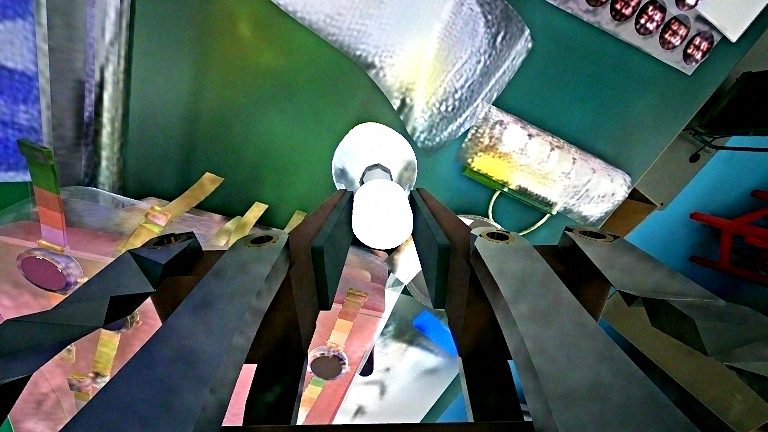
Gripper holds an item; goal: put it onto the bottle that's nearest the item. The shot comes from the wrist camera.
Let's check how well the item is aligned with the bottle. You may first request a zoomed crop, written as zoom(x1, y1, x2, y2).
zoom(340, 140, 450, 250)
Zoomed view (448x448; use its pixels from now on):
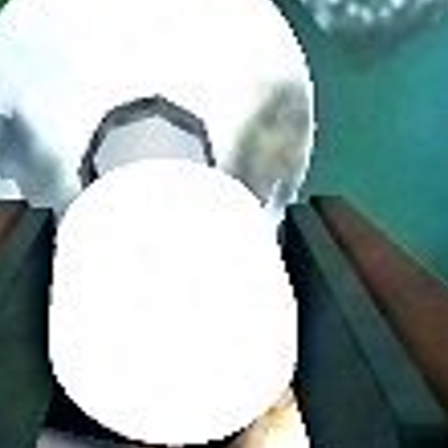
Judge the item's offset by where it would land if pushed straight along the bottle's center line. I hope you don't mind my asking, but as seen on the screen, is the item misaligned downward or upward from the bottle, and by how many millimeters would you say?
Downward, 2.7 mm
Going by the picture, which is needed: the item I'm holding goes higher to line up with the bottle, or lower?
higher
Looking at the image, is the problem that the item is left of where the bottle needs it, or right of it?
It's right of it.
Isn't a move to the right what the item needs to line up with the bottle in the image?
No
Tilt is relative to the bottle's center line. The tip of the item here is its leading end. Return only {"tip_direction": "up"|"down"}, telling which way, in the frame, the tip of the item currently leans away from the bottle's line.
{"tip_direction": "up"}
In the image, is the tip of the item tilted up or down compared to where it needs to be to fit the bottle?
up
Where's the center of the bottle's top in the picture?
(149, 180)
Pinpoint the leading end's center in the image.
(166, 263)
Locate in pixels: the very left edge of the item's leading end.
(53, 264)
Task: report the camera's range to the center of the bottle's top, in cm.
14.9 cm
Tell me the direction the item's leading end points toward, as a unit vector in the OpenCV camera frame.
[-0.02, -0.54, 0.84]
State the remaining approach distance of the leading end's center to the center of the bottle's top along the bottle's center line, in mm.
Unclear from nearly end-on: about 31 to 47 mm. A side view would settle it.
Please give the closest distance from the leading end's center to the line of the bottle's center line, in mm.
3.5
